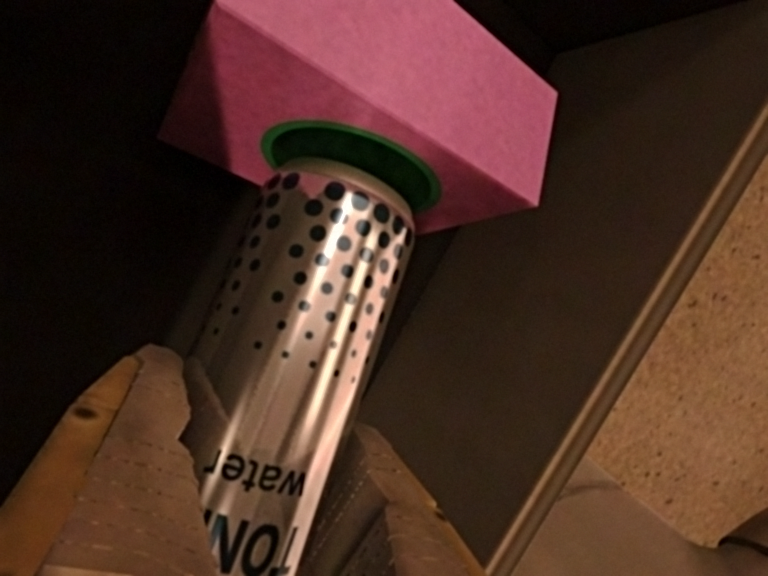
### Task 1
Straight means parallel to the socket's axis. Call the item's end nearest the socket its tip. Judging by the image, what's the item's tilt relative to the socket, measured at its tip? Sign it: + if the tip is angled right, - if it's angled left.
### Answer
5°

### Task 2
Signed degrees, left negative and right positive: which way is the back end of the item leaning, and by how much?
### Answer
-5°

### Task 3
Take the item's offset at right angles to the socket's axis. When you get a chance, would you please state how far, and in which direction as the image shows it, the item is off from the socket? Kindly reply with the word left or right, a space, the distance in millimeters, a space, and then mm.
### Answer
right 0.6 mm
